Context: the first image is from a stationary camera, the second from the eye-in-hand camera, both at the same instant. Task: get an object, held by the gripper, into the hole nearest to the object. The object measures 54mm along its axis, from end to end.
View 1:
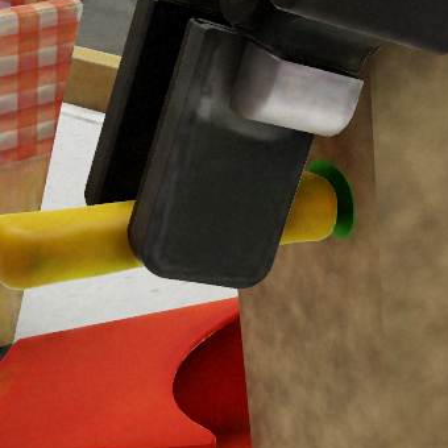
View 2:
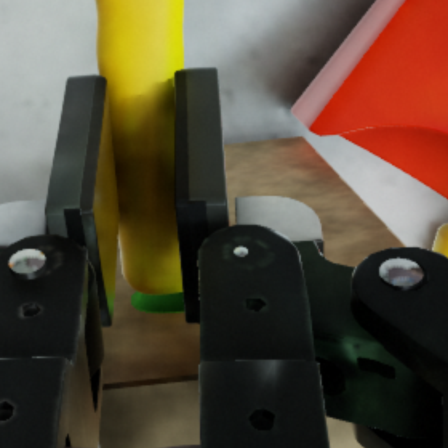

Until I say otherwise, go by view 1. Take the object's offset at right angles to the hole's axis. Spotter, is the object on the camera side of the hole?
Yes

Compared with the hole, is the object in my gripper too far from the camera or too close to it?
It's too close to the camera.

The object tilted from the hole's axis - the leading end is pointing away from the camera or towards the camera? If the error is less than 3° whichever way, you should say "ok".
ok

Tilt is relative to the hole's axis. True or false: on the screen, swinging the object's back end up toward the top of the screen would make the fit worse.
True

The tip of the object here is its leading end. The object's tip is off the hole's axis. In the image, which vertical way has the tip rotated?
Down
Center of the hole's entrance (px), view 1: (330, 198)
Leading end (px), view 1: (324, 202)
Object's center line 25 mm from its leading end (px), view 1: (183, 223)
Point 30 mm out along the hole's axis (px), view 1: (162, 233)
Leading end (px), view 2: (165, 285)
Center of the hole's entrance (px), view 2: (180, 296)
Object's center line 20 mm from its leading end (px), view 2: (154, 170)
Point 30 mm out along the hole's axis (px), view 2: (163, 119)
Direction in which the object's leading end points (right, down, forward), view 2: [0.10, 0.97, 0.22]
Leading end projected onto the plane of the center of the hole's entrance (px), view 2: (166, 298)
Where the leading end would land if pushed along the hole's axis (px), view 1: (336, 199)

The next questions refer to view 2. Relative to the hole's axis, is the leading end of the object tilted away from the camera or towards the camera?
Away

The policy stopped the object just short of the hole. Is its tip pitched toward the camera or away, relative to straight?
Its tip is pitched away from the camera.
